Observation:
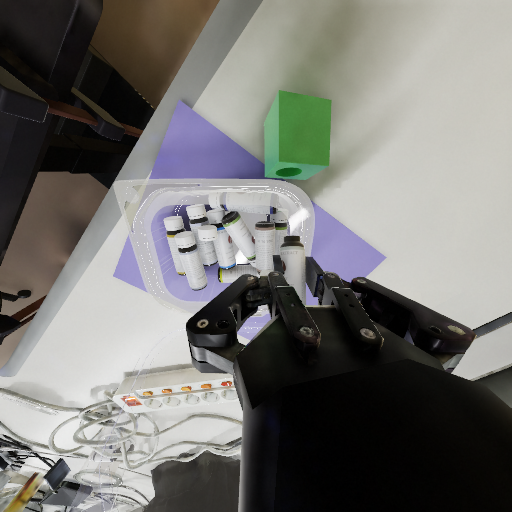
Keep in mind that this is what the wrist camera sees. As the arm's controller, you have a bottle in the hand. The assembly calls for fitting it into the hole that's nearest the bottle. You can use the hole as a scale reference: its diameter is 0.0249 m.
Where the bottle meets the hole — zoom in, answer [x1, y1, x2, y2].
[180, 110, 380, 310]
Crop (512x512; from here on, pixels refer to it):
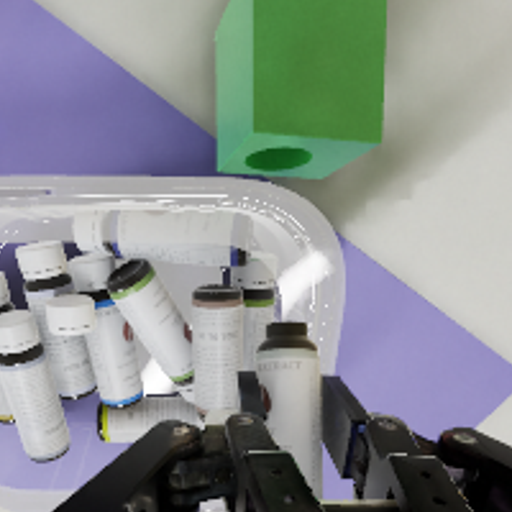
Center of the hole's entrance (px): (277, 159)
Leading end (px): (286, 326)
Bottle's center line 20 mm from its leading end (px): (286, 378)
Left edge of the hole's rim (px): (244, 162)
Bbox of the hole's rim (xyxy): [244, 147, 312, 170]
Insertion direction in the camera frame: [-0.01, -0.99, -0.12]
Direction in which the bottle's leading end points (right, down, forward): [0.01, -0.99, 0.13]
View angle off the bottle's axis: 77 degrees
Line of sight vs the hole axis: 72 degrees
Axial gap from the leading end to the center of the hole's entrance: 61.7 mm
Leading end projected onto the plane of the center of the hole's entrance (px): (288, 155)
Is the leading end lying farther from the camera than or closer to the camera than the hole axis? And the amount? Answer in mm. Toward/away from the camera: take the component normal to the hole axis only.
Hard to tell from this view: somewhere between 11.0 mm closer and 1.0 mm farther. A closer look or another angle would help.
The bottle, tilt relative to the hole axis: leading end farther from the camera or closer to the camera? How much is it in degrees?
14 degrees farther
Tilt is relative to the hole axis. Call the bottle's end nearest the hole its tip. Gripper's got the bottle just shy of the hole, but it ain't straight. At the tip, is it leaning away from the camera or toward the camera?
Away
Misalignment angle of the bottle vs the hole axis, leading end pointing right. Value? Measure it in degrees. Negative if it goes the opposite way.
-1
